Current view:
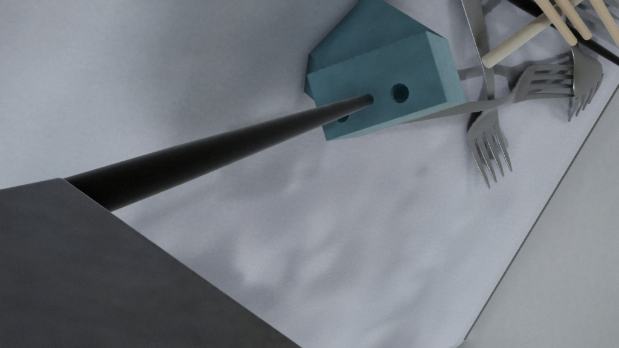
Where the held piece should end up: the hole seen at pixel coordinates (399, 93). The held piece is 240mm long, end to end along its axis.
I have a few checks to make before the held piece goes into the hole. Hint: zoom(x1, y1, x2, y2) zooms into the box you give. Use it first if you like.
zoom(330, 60, 430, 160)
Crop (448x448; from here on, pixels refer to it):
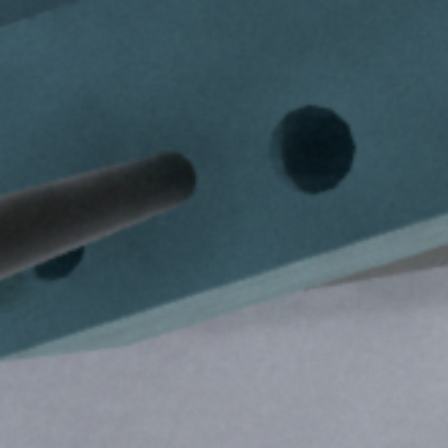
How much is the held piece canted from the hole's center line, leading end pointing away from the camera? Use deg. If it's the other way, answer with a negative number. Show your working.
Leading end at x=171, y=178
30 mm back along its center line: x=67, y=214
If it were straight, that would be at x=47, y=174
The difference has a component of 20.9 px towards the camera
At about 13.15 px/mm, that's 20.9 / 13.15 = 1.6 mm
Its back end leans asin(1.6 / 30) = 3° that way, so its leading end points away from the camera
Answer: 3
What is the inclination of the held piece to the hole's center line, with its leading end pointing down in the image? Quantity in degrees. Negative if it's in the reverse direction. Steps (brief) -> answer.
Leading end at x=171, y=178
30 mm back along its center line: x=67, y=214
If it were straight, that would be at x=47, y=174
The difference has a component of 38.5 px down in the image
At about 13.9 px/mm, that's 38.5 / 13.9 = 2.8 mm
Its back end leans asin(2.8 / 30) = 5° that way, so its leading end points up in the image
Answer: -5
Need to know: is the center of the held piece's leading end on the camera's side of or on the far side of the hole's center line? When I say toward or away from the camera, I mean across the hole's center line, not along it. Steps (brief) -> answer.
Leading end at x=171, y=178, hole at x=311, y=150
Gap along the axis ≈ 10.9 mm
Pushed straight in, it lands at x=210, y=179
Its miss has a component of 98.8 px away from the camera
Scale that way ≈ 11.68 px/mm
Offset = 98.8 / 11.68 = 8.5 mm
Answer: far side
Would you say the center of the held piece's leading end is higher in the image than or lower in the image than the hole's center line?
lower
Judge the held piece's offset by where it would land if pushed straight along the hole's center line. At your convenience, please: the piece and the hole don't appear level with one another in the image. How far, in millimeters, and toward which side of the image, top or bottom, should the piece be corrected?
Toward the top, 2.8 mm
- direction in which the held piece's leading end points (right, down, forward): [0.32, -0.18, 0.93]
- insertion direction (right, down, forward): [0.37, -0.08, 0.92]
